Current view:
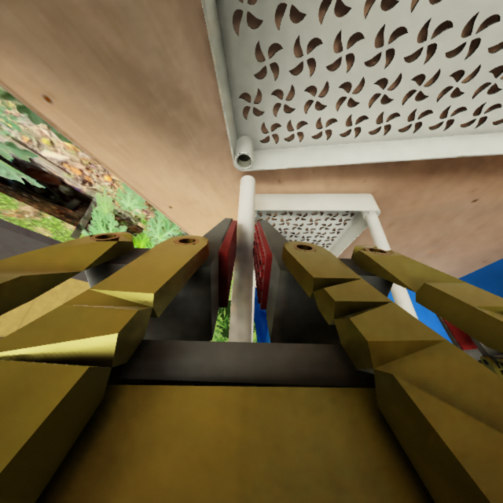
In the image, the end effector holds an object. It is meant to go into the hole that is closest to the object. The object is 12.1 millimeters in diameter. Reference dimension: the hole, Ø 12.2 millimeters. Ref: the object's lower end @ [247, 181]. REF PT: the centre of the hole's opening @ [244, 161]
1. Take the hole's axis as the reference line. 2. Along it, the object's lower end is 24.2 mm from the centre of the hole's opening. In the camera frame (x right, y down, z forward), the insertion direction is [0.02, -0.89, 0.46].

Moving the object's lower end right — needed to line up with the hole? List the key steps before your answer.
Leading end at [247, 181], hole at [244, 161]
Gap along the axis ≈ 24.2 mm
Pushed straight in, it lands at [248, 161]
Its miss has a component of 4.8 px right
Scale that way ≈ 1.14 px/mm
Offset = 4.8 / 1.14 = 4.2 mm
So: No
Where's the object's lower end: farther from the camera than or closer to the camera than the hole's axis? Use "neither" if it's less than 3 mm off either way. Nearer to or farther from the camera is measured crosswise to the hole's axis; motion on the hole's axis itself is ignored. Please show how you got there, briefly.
Leading end at [247, 181], hole at [244, 161]
Gap along the axis ≈ 24.2 mm
Pushed straight in, it lands at [248, 161]
Its miss has a component of 0.1 px farther from the camera
Scale that way ≈ 1.06 px/mm
Offset = 0.1 / 1.06 = 0.1 mm
So: neither
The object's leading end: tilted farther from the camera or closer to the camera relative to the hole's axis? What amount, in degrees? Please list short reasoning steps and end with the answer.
Leading end at [247, 181]
50 mm back along its center line: [245, 234]
If it were straight, that would be at [245, 232]
The difference has a component of 2.4 px farther from the camera
At about 0.81 px/mm, that's 2.4 / 0.81 = 3.0 mm
Its rear end leans asin(3.0 / 50) = 3° that way, so its leading end points closer to the camera
So: Closer, 3 degrees
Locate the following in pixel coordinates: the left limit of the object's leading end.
[240, 180]
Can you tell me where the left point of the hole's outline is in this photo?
[236, 160]
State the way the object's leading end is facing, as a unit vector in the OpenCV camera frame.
[0.03, -0.91, 0.41]
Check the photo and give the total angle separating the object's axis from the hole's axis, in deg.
3 degrees
